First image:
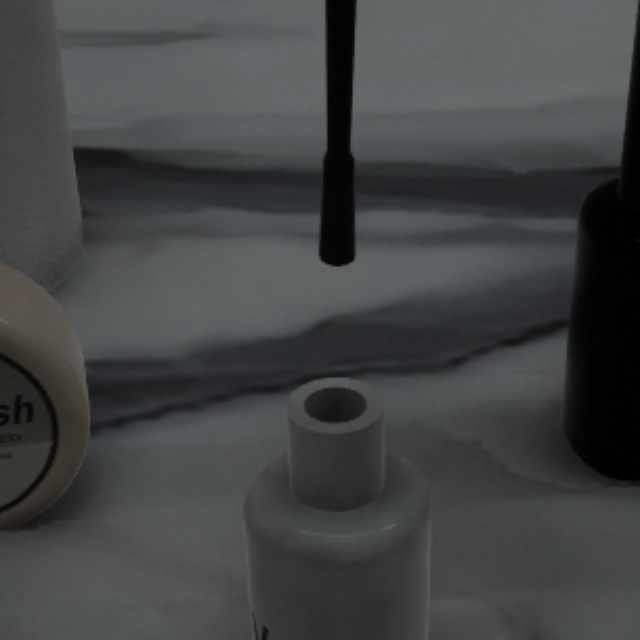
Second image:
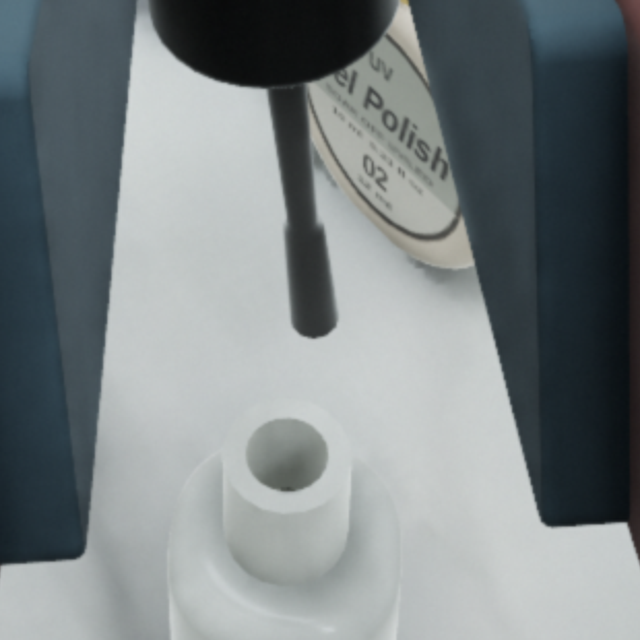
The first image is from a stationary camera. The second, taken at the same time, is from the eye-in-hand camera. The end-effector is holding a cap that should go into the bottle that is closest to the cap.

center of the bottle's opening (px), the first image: [335, 404]
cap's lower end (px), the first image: [337, 255]
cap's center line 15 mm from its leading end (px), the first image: [339, 132]
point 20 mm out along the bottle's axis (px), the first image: [331, 248]
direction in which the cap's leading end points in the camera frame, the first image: [-0.02, 0.71, 0.71]
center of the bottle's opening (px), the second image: [287, 454]
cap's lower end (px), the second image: [314, 316]
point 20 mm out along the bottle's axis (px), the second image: [289, 304]
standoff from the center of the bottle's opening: 18.0 mm
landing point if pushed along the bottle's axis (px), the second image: [310, 450]
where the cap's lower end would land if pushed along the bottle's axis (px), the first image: [340, 394]
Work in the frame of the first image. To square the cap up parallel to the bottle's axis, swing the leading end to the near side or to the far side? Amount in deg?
7° to the near side
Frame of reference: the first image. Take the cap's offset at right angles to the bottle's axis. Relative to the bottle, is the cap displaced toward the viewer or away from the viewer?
Away from the viewer
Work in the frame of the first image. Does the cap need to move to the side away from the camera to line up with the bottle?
No
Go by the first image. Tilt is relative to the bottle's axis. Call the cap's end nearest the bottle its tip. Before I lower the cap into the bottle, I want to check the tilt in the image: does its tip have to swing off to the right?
Yes
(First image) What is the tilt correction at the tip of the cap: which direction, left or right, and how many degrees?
Right, 2°
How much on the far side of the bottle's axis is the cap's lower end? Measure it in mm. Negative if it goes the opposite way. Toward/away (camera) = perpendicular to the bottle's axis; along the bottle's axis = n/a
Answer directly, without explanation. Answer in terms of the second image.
0.4
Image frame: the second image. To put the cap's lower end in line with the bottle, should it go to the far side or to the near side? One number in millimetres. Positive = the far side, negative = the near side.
-0.4
